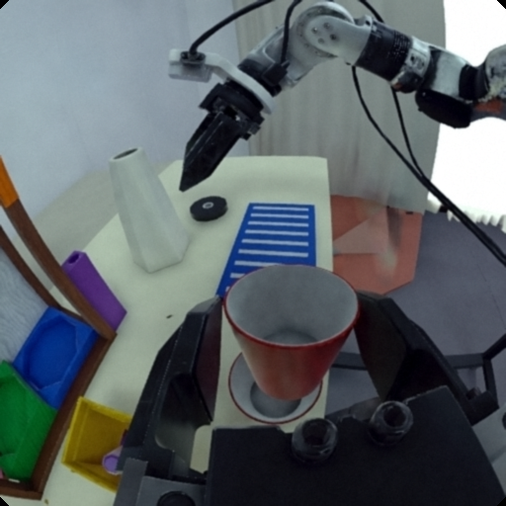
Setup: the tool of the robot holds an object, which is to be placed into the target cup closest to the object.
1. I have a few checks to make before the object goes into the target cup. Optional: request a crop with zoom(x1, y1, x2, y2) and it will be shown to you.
zoom(190, 260, 400, 470)
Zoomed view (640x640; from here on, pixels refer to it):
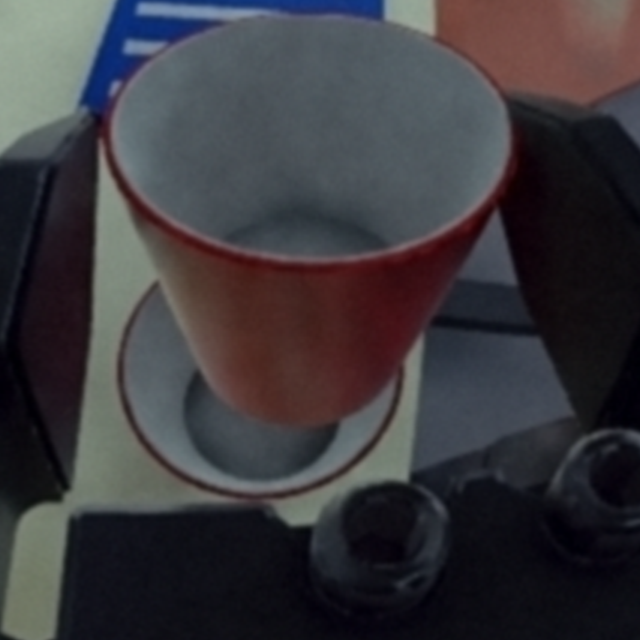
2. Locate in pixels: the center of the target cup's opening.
(260, 361)
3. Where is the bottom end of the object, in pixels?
(299, 341)
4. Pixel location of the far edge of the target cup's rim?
(265, 244)
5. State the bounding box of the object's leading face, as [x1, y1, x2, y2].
[195, 266, 402, 428]
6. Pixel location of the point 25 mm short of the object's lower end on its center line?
(305, 245)
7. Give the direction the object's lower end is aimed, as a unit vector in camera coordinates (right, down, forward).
[0.06, 0.90, 0.44]
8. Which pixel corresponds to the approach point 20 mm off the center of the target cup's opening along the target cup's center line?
(259, 325)
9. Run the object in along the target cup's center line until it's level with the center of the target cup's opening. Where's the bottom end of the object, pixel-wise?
(297, 361)
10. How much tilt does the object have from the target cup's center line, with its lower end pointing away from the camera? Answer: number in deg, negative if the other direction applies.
-16
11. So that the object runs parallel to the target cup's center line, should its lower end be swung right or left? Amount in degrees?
0°
